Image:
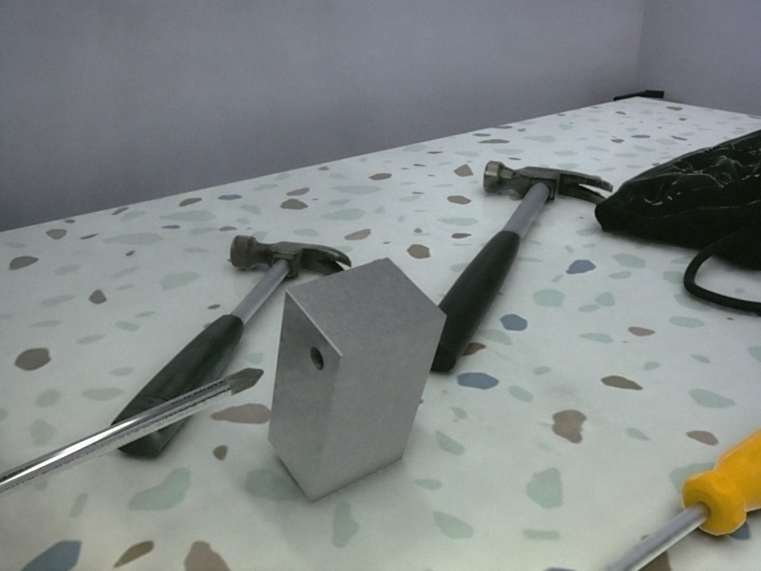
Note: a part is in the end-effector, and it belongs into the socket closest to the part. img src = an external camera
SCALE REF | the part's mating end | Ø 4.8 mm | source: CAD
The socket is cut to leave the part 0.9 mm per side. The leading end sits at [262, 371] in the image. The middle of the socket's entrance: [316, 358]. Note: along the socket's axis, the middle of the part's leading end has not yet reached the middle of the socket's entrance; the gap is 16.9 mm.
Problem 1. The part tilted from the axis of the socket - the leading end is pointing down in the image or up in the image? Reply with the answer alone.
up

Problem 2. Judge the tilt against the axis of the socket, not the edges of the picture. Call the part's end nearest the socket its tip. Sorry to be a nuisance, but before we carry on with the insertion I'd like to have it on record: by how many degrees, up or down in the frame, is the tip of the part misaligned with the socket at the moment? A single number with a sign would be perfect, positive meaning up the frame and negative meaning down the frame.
+3.1°

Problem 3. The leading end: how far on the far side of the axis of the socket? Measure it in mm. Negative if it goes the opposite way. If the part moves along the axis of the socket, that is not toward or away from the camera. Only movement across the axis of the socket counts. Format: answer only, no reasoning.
-3.9

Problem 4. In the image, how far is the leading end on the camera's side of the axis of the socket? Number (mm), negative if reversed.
3.9

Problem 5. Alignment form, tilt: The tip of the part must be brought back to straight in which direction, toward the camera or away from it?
The tip must be brought back 5.3° toward the camera.

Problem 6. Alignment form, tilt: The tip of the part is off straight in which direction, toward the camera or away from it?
The tip is off straight by 5.3° away from the camera.
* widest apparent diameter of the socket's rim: 25 px
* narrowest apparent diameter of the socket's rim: 11 px
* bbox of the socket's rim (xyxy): [310, 346, 323, 370]
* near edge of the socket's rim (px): [322, 356]
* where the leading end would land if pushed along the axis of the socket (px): [320, 349]
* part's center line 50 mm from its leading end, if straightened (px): [50, 450]
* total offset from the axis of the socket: 4.3 mm
